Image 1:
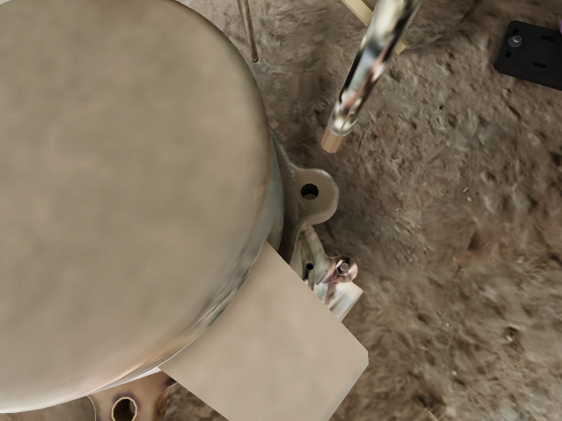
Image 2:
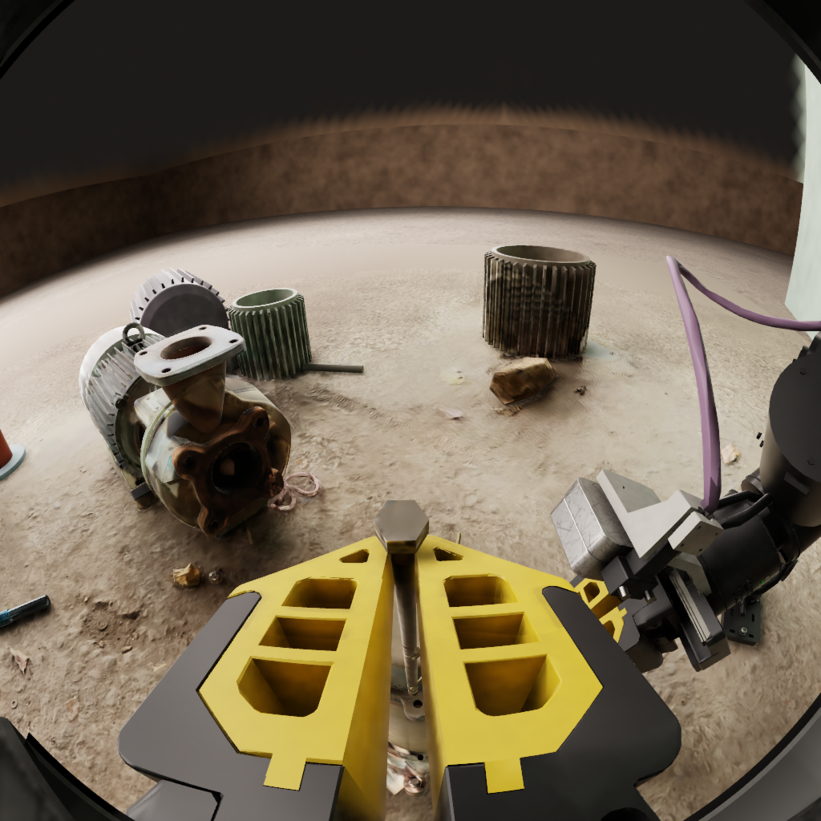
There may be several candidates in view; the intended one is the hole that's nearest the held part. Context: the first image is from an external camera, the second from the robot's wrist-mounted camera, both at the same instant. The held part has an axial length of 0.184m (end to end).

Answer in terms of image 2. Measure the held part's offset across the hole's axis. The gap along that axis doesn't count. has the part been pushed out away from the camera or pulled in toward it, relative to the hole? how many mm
pulled in toward the camera, 4 mm
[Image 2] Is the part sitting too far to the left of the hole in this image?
Yes
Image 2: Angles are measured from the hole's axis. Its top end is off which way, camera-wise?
Toward the camera.
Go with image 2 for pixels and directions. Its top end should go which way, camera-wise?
Away from the camera.
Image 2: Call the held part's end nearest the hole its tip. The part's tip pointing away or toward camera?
away
